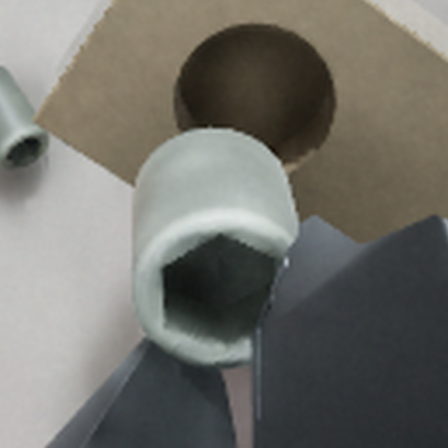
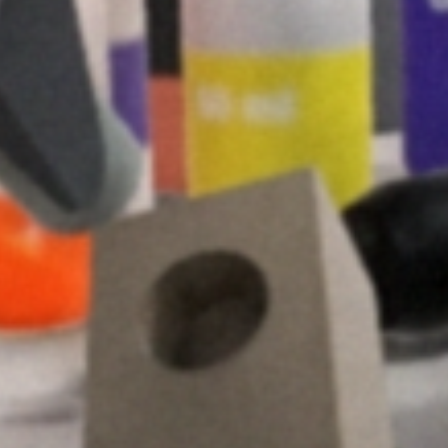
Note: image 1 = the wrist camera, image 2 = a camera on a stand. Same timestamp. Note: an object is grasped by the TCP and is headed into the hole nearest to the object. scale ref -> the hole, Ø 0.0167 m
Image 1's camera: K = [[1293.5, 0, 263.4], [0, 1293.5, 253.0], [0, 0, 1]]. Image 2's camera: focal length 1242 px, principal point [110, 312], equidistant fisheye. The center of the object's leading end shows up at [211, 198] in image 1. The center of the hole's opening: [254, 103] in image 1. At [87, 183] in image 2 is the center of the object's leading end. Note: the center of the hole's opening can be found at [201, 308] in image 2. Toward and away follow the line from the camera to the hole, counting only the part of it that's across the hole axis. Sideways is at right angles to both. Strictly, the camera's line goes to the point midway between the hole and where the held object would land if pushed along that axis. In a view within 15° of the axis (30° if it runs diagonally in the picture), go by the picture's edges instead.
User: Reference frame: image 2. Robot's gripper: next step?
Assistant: Tilt the object's tail end 4° right and 4° away from the camera, pivoting on its leading end. Shift the object 2.6 mm right and 3.8 mm toward the camera. Then guide it straight in.
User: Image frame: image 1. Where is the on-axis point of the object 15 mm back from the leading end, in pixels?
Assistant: [220, 280]
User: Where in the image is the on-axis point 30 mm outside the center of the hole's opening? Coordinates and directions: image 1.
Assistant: [260, 206]
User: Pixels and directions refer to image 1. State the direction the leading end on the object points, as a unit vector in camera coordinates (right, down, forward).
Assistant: [-0.08, -0.46, 0.88]
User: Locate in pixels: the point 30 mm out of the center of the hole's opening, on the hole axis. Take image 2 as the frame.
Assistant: [92, 146]
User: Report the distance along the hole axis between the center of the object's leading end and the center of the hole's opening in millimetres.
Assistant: 22.9 mm
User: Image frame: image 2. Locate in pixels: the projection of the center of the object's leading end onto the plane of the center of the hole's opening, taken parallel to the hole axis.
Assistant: [169, 300]
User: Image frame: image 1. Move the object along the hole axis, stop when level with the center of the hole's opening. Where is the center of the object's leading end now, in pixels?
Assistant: [214, 121]
